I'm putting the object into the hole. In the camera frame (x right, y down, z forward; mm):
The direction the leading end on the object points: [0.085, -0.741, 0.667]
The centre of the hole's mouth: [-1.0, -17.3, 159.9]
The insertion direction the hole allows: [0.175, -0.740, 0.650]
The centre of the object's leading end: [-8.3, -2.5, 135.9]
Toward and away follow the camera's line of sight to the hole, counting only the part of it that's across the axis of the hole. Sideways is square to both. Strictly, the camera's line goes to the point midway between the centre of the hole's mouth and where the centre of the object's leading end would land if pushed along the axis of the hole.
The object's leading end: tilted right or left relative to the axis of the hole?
left

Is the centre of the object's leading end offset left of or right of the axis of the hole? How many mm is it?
4.2 mm left

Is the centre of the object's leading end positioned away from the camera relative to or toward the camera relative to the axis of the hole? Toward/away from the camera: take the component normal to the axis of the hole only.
toward

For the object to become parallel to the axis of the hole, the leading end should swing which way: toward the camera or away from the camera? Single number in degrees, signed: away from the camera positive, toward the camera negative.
-2
